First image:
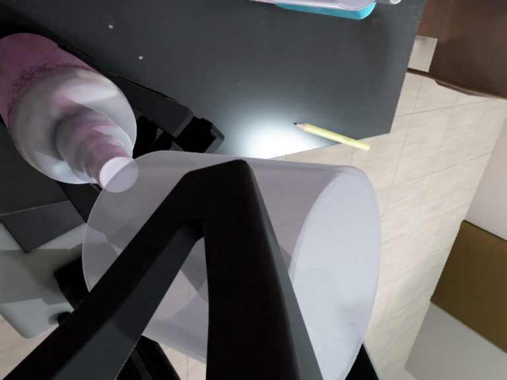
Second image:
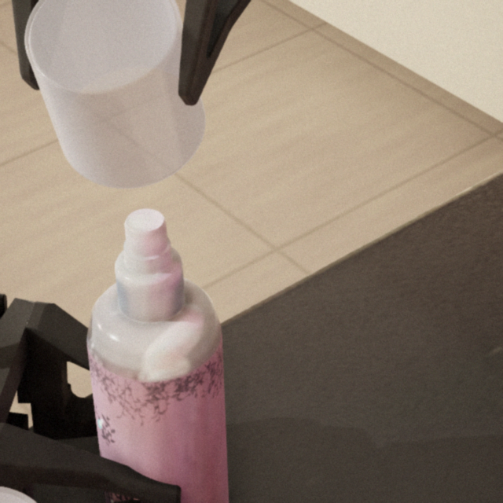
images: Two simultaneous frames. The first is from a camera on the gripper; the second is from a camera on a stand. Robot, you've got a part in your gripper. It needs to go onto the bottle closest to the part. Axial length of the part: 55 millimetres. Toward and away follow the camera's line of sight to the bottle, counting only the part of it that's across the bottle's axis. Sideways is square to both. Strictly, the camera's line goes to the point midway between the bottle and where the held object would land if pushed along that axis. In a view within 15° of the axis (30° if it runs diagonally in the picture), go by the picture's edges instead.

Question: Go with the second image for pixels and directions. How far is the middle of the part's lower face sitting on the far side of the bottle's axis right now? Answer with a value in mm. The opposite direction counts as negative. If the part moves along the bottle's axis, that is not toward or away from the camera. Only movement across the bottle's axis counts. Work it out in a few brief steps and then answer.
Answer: The second image: leading end at x=132, y=126, bottle at x=145, y=220
The first image: leading end at x=164, y=238, bottle at x=119, y=174
Let g be the gap along the axis, d the offset away from the second image's camera, and s the offset to the right in the second image
s ≈ -1.2 mm
In the second image it looks 32.6 mm out along the axis: 0.8 g + 0.61 d = 32.6
In the first image it looks -2.6 mm across the axis (right is positive): -0.9 d - 0.43 s = -2.6
Solving: g = 38.1 mm, d = 3.5 mm
Answer: +3.5
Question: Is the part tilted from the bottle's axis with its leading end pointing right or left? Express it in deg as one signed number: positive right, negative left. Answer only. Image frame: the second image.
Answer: +7
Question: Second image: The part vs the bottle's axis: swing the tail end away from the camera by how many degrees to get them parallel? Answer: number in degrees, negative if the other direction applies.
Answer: +22
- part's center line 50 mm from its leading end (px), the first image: x=321, y=279
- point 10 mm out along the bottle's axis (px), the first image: x=129, y=186
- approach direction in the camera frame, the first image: [-0.60, -0.42, 0.69]
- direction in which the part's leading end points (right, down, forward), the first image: [-0.81, -0.10, 0.58]
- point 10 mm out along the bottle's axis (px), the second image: x=142, y=197
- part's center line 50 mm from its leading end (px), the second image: x=104, y=37
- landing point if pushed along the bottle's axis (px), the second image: x=141, y=214
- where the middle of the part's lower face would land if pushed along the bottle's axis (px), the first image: x=117, y=184
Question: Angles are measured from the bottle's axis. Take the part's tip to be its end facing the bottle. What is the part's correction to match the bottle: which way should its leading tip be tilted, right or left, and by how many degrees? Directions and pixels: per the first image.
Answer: Right, 23 degrees
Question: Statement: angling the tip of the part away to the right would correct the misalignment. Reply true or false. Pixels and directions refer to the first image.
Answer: true
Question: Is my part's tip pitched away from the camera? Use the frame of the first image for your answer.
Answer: Yes.
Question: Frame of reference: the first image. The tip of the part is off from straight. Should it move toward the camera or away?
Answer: toward
